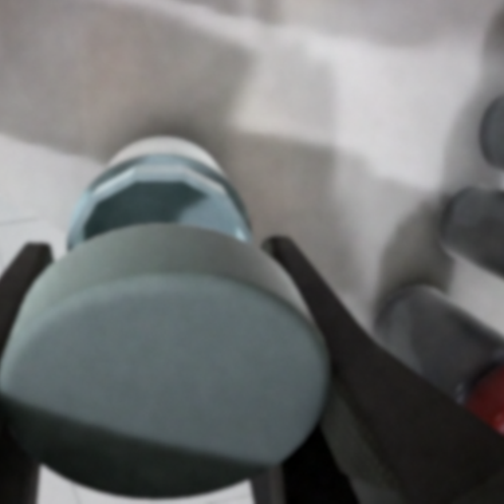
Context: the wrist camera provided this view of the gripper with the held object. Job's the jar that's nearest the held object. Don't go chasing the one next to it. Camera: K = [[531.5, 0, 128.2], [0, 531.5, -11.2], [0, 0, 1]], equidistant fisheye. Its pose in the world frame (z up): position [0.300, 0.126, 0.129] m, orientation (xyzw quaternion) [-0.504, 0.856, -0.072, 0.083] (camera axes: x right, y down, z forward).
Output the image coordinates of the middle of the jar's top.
[158, 262]

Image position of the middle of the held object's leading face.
[161, 342]

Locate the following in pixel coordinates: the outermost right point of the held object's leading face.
[300, 334]

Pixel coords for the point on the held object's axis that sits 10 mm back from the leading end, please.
[164, 384]

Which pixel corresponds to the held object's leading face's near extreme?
[168, 219]

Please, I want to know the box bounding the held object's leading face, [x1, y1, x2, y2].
[19, 219, 300, 433]

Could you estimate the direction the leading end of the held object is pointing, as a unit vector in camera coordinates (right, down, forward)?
[0.02, 0.02, 1.00]

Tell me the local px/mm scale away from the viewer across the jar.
4.9

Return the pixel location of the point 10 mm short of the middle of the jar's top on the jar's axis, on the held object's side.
[157, 279]

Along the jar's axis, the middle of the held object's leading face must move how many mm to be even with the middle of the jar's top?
24.2 mm

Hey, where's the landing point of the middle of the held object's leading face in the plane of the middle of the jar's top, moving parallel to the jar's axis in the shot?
[163, 289]

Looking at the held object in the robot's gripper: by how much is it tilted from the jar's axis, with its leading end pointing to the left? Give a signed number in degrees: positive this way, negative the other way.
3

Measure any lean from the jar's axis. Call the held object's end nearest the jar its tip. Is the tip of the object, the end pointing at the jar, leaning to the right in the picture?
No

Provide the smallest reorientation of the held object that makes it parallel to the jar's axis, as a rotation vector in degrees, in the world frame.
[3, 11, 0]

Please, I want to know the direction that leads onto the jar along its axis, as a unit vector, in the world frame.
[0.00, 0.00, -1.00]

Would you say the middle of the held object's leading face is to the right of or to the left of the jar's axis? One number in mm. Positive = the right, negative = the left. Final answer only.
1.0

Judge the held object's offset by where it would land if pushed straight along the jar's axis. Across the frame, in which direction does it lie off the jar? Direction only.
right

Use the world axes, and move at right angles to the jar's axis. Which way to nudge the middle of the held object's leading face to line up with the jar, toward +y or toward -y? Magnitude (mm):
-y, 1.8 mm

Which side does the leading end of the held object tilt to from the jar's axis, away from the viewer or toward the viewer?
toward

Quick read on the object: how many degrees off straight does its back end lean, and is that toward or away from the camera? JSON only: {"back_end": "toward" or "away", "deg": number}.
{"back_end": "away", "deg": 11}

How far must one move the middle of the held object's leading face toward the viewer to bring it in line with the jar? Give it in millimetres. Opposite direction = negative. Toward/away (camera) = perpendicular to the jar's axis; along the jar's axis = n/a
5.5

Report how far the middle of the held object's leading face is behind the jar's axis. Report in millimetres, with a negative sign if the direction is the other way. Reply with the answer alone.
5.5

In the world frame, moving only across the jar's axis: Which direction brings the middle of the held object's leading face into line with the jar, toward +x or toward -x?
+x
